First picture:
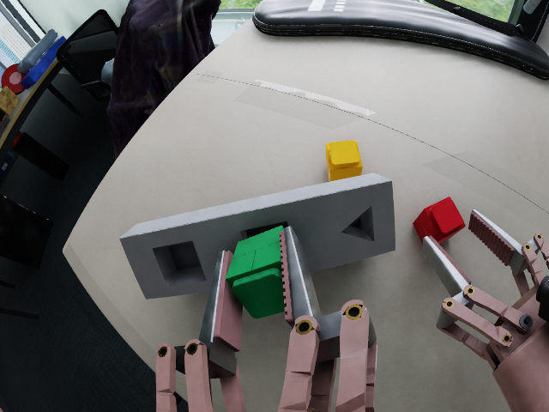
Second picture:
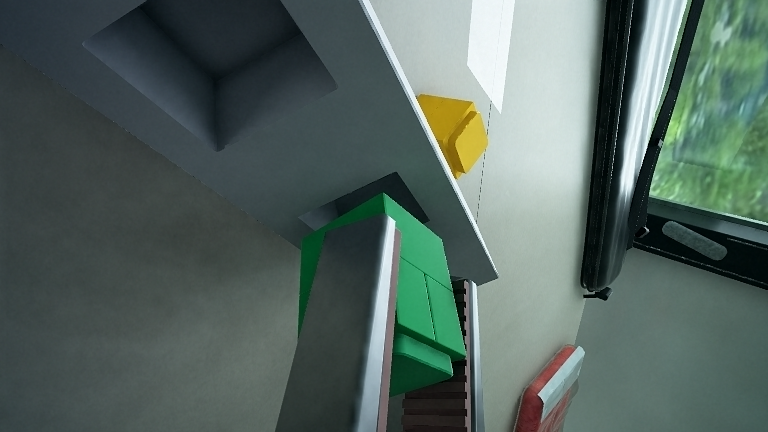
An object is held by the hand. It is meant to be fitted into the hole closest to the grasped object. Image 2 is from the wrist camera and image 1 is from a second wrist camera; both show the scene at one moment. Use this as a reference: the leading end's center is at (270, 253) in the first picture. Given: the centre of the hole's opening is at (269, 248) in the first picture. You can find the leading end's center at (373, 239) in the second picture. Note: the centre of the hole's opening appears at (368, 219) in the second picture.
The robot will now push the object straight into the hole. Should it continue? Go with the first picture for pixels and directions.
No. Tilt the object's tail end 6° right and 7° toward the camera, pivoting on its leading end. Turn it 13° clockwise, as seen from its tail end. Then push it straight in.
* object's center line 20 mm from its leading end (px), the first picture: (267, 271)
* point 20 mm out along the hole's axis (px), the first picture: (270, 261)
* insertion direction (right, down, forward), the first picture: [-0.05, -0.27, 0.96]
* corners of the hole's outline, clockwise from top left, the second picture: (297, 217), (396, 170), (430, 220), (347, 256)
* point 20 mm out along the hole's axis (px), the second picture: (383, 273)
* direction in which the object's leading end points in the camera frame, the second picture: [-0.09, -0.78, 0.62]
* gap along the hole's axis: 7.6 mm
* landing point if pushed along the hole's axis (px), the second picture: (368, 219)
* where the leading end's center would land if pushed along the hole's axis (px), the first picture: (269, 248)
